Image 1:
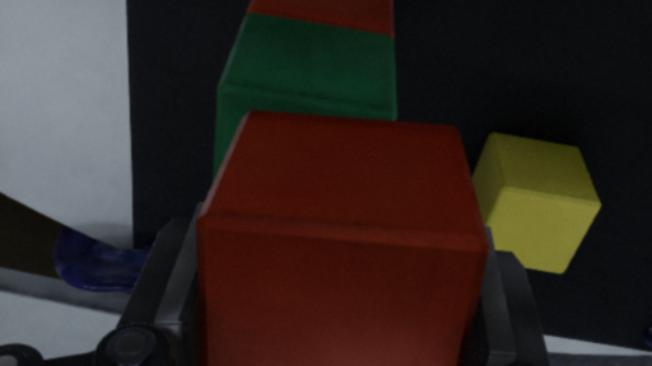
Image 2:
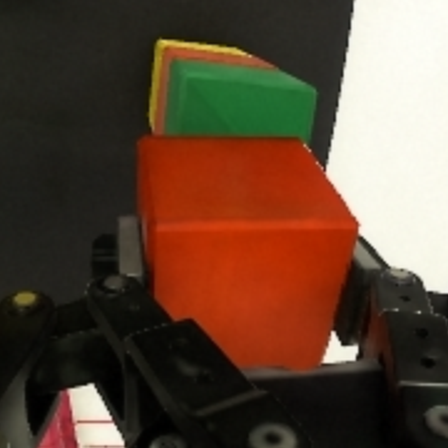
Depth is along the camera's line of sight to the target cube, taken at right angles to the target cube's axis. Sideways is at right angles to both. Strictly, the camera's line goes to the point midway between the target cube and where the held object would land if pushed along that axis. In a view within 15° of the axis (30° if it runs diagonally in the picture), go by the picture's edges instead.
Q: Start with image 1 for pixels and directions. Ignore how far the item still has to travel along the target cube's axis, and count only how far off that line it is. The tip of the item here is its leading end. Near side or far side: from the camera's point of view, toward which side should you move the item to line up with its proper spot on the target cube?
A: Far side

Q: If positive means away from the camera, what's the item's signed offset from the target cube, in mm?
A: -12.3 mm

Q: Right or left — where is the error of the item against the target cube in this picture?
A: Right

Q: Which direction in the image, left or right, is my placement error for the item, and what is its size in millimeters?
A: Right, 13.7 mm

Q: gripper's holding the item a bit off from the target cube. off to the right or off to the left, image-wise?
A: to the right

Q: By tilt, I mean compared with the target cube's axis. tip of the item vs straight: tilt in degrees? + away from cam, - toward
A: +9°

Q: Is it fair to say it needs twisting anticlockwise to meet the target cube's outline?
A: No

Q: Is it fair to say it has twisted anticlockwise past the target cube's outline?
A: Yes
